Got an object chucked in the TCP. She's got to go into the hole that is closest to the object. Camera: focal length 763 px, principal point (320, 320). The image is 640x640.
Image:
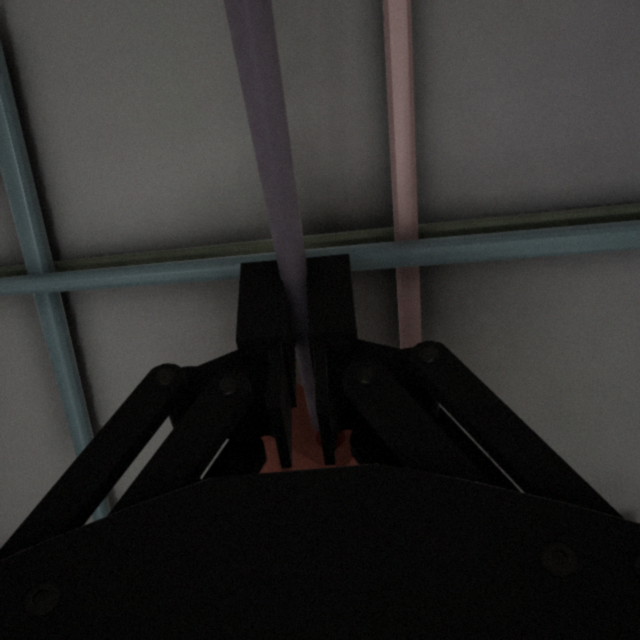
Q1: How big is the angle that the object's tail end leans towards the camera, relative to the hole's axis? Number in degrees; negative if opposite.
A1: -4
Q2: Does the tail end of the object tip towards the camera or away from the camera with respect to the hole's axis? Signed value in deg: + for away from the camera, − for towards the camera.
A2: 4
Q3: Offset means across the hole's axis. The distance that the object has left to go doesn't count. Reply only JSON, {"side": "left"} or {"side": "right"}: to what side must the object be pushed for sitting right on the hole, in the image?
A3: {"side": "right"}
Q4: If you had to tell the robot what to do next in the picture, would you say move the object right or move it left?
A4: I'd say move it right.
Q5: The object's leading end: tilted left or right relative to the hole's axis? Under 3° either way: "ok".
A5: ok
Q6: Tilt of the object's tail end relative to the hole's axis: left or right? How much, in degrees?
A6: left, 1°
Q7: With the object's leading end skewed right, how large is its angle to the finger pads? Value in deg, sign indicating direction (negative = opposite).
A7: 0
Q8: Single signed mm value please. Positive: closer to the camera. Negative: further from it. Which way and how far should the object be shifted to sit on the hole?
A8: 1.9
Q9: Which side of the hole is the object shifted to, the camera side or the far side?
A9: The far side, 1.9 mm.
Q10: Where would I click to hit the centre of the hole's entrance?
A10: (330, 436)
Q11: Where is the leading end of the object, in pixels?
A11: (319, 427)
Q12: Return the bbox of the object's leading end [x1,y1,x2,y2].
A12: [311, 420, 327, 433]
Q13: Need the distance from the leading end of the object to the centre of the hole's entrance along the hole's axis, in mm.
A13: 1.5 mm
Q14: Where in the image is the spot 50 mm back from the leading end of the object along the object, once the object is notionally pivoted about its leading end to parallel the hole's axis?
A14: (298, 288)
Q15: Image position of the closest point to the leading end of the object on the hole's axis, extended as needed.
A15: (330, 433)
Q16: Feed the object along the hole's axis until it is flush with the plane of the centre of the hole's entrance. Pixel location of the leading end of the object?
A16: (320, 430)
